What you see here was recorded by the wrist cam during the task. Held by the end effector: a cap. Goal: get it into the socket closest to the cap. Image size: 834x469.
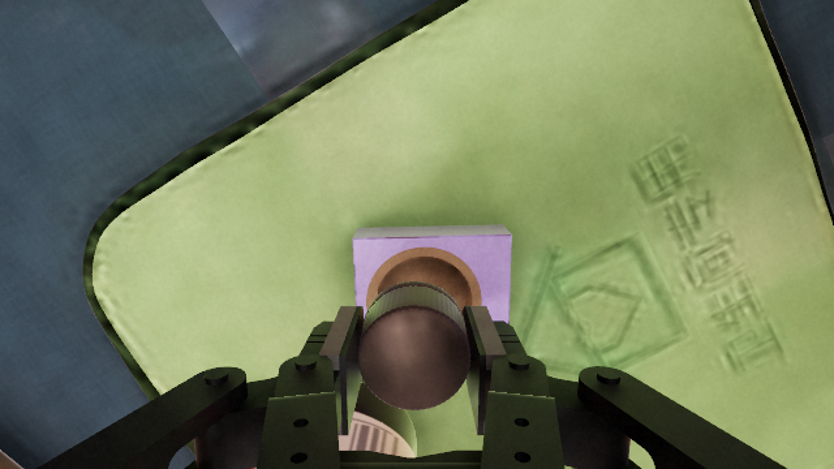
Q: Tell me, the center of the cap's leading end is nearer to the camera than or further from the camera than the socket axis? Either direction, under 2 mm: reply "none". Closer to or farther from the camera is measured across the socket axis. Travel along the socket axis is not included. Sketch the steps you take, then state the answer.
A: Leading end at [414, 328], socket at [424, 303]
Gap along the axis ≈ 33.6 mm
Pushed straight in, it lands at [412, 292]
Its miss has a component of 11.0 px nearer to the camera
Scale that way ≈ 2.41 px/mm
Offset = 11.0 / 2.41 = 4.6 mm
Final answer: Nearer
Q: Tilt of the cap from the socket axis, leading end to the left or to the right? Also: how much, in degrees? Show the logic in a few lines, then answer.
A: Leading end at [414, 328]
20 mm back along its center line: [414, 356]
If it were straight, that would be at [415, 357]
The difference has a component of 1.2 px to the left
At about 3.52 px/mm, that's 1.2 / 3.52 = 0.3 mm
Its tail end leans asin(0.3 / 20) = 1° that way, so its leading end points to the right
Final answer: 1° right
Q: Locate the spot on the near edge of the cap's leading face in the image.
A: [410, 280]
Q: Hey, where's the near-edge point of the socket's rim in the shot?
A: [421, 256]
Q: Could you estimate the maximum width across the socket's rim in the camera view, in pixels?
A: 97
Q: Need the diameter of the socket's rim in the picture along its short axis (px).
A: 90
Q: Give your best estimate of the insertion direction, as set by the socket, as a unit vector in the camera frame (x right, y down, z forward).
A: [-0.02, -0.23, 0.97]
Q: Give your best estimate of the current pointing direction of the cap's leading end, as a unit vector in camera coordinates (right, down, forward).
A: [0.00, -0.22, 0.98]
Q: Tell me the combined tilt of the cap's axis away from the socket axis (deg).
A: 1
